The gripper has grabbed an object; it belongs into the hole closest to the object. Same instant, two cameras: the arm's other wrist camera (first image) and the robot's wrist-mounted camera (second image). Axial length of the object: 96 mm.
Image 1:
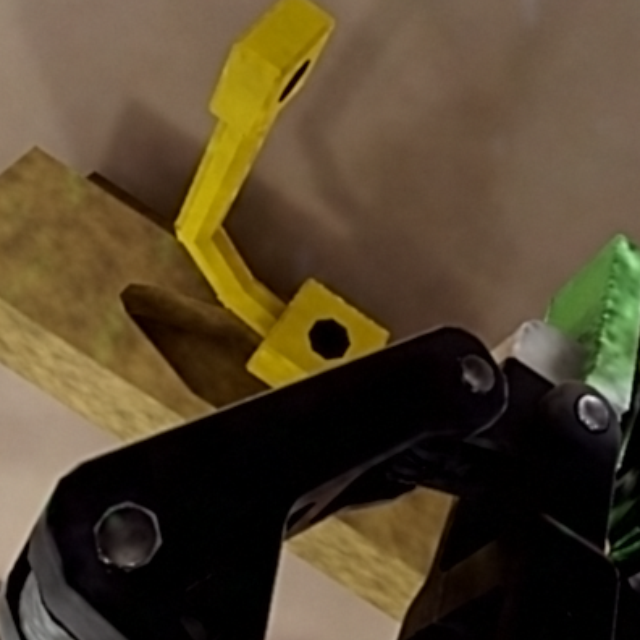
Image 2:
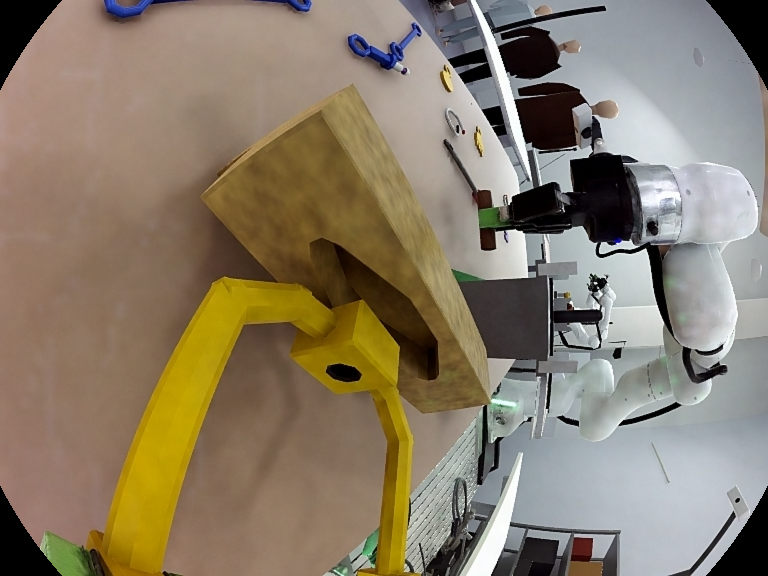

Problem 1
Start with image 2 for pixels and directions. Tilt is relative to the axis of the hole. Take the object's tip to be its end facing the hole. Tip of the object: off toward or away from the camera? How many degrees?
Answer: Away, 4°
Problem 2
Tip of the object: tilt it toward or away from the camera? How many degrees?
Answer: Toward, 4°
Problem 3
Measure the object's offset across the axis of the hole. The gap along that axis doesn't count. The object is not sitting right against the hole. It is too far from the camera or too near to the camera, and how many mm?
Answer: Too near to the camera, by 1.0 mm.
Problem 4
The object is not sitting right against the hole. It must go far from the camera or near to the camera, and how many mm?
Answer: Far from the camera, by 1.0 mm.
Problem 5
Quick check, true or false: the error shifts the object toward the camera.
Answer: True
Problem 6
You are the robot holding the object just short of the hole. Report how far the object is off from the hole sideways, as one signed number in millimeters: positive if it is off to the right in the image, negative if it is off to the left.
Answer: -12.5 mm
